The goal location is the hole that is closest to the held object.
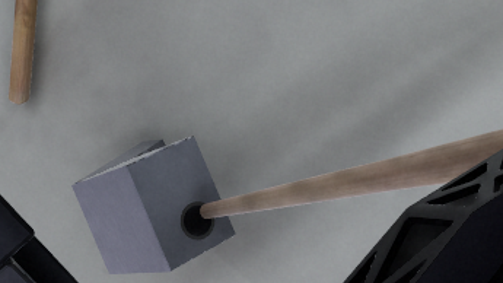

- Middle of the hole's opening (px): (197, 220)
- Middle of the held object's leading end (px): (206, 211)
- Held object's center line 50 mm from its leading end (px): (286, 195)
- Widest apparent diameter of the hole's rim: 31 px
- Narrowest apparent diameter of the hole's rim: 28 px
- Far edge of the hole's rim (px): (211, 218)
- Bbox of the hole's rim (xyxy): [183, 205, 211, 236]
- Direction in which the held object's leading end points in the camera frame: [-0.55, 0.24, 0.80]
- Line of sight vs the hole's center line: 26 degrees
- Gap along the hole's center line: 0.3 cm
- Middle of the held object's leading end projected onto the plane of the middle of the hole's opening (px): (201, 212)
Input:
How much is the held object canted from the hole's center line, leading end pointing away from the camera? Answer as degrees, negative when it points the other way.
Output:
0
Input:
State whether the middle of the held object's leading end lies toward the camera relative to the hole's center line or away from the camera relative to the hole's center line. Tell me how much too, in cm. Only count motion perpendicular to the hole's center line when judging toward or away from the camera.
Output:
Away, 0.2 cm
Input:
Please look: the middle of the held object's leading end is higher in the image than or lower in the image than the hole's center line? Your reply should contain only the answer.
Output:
Higher
